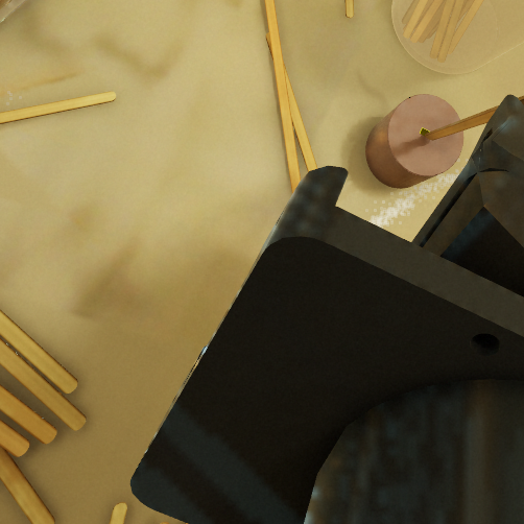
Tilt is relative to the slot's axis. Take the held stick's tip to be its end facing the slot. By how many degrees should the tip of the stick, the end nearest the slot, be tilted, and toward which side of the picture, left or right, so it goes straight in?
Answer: 5.1° to the left
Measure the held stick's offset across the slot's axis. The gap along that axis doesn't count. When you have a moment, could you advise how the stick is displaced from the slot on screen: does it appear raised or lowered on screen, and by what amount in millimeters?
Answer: Lowered, 1.8 mm
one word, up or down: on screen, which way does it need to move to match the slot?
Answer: up
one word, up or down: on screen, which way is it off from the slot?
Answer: down
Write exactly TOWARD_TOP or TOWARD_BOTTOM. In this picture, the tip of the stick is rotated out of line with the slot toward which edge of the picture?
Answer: TOWARD_TOP
